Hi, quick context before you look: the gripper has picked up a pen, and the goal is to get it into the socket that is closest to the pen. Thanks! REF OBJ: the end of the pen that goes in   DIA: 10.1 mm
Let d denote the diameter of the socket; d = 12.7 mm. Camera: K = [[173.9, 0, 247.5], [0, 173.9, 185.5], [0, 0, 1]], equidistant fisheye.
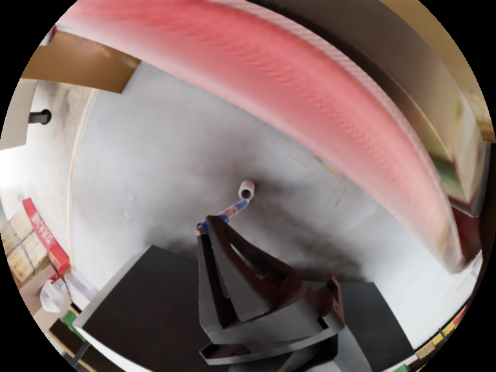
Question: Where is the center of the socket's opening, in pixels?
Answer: (245, 194)
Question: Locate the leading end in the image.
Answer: (248, 200)
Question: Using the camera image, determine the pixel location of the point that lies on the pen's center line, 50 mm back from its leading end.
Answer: (237, 207)
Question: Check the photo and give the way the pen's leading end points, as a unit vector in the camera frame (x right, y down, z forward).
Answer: [0.25, -0.08, 0.97]
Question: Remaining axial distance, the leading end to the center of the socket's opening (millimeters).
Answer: Unclear from this far: about 0 to 22 mm. A closer look would settle it.
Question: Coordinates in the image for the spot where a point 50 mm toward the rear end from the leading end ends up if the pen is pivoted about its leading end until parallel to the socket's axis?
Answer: (245, 215)
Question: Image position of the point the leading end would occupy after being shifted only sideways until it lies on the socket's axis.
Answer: (245, 194)
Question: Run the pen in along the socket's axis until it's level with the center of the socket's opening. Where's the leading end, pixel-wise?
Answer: (248, 200)
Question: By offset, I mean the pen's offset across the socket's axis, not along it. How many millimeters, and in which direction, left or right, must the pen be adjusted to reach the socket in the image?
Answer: 5 mm, left
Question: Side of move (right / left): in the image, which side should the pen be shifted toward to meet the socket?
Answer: Left
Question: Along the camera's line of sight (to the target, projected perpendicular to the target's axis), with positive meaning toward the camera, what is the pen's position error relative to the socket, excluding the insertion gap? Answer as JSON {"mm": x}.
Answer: {"mm": -8}
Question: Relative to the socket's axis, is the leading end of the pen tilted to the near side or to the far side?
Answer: Far side
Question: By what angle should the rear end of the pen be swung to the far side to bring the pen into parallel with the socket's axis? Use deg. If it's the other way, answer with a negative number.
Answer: 8
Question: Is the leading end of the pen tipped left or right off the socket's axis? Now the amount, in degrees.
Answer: Right, 13°
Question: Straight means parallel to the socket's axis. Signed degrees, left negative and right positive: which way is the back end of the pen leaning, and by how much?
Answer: -13°
